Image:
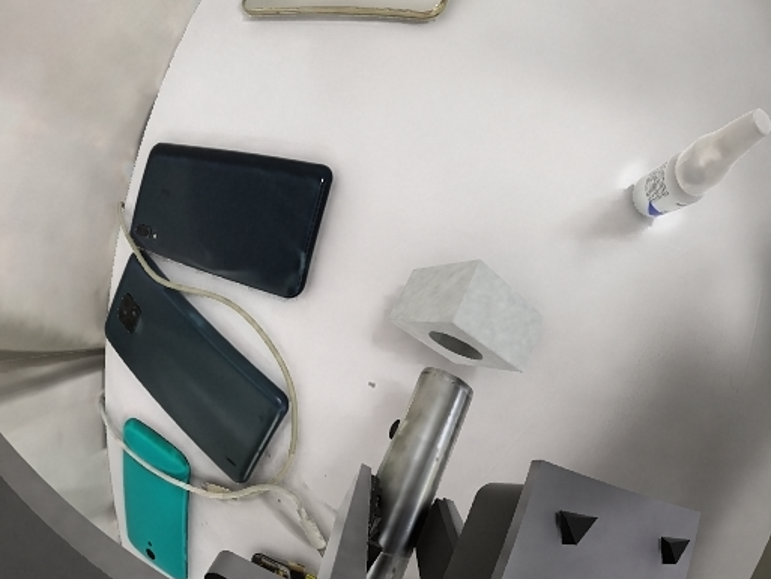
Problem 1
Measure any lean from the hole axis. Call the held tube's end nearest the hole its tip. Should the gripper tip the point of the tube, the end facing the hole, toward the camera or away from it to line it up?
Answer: Toward the camera
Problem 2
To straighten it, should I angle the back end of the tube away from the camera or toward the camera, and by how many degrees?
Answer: Away from the camera, 10 degrees
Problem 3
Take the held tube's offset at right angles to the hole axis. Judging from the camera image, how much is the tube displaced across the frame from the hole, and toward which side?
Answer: 3.0 mm toward the right
